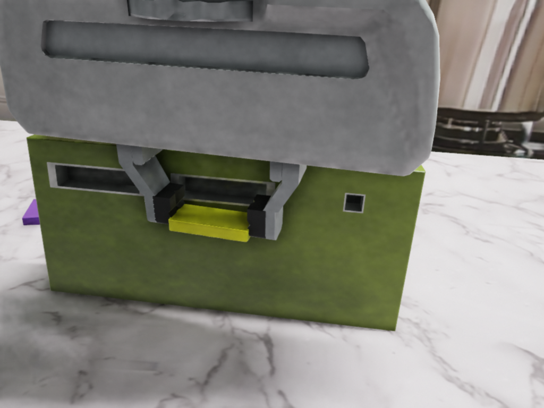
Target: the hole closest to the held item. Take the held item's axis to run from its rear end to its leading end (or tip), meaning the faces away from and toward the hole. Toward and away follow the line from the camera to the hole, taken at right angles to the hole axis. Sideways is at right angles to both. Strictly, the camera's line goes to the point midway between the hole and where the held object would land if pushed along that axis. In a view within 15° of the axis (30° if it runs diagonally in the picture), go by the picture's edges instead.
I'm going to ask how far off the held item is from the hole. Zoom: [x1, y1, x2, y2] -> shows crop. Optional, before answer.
[140, 100, 320, 280]
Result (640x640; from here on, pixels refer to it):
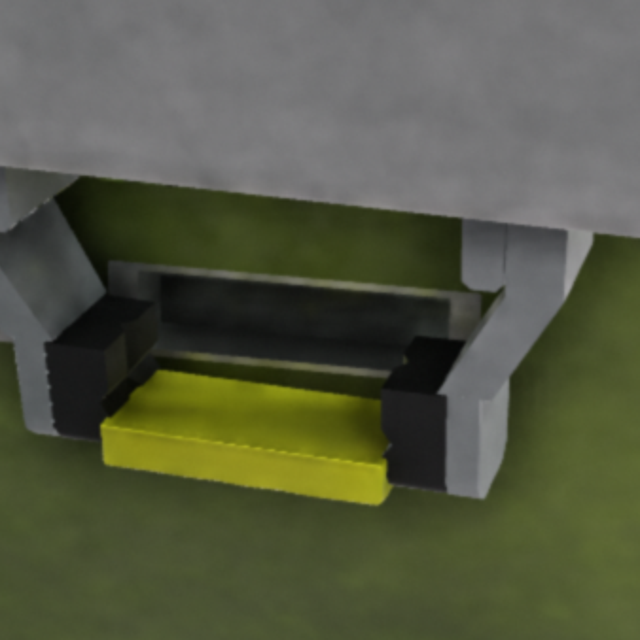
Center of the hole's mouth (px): (292, 323)
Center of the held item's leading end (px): (284, 406)
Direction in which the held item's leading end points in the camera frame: [0.25, -0.43, 0.87]
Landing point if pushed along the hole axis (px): (293, 390)
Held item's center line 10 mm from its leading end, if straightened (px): (269, 432)
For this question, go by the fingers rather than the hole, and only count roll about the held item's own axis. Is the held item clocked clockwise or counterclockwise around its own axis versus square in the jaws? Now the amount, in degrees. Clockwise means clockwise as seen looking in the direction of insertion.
0°
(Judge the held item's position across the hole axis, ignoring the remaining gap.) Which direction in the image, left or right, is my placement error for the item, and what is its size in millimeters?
Right, 6 mm
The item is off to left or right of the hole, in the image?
Right
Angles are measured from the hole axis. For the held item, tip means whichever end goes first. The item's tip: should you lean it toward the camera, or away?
away
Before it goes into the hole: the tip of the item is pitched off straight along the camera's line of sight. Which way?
Toward the lens
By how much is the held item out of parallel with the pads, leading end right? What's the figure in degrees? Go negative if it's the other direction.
0
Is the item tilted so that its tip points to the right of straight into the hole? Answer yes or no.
yes
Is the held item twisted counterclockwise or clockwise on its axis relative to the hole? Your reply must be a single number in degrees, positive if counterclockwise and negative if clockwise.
1
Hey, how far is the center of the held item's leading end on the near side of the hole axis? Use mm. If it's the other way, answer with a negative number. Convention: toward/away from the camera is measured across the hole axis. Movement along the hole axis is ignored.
-10
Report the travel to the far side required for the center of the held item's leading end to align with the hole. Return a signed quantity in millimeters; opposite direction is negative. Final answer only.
-10
